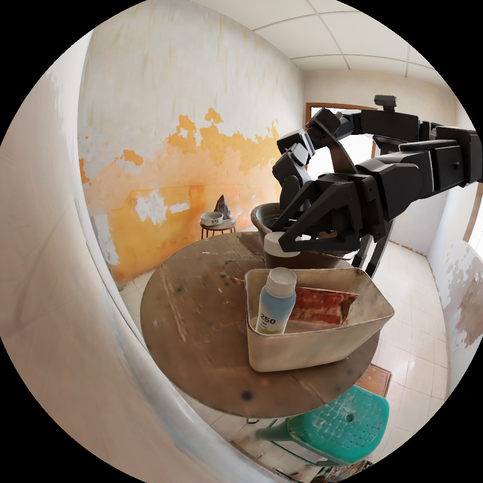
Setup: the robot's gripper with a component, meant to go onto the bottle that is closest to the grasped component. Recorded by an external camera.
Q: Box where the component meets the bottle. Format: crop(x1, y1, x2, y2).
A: crop(230, 200, 330, 300)
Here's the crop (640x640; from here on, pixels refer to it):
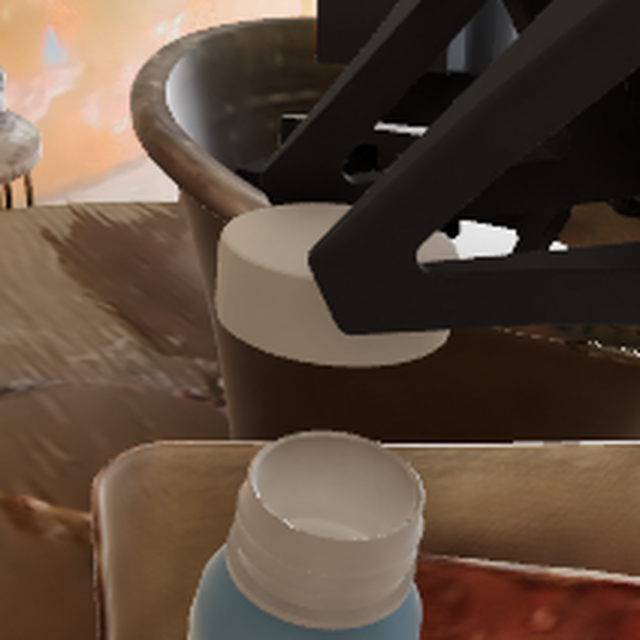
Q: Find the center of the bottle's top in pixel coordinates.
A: [337, 482]
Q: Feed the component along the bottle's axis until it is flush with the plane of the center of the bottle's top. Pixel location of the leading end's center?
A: [303, 483]
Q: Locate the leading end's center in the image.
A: [333, 314]
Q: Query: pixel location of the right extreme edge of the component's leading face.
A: [450, 328]
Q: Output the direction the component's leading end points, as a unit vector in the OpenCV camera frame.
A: [-0.01, 0.93, 0.36]
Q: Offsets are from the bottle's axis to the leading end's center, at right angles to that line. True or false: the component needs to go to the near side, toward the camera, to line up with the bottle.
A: False
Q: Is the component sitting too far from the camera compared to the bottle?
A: No
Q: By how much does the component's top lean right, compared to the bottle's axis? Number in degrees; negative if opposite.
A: -4
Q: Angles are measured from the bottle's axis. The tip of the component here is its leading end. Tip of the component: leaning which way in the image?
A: Right
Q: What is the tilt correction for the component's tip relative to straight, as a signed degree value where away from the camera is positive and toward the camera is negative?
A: +7°
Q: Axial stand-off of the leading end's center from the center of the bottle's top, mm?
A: 37.3 mm
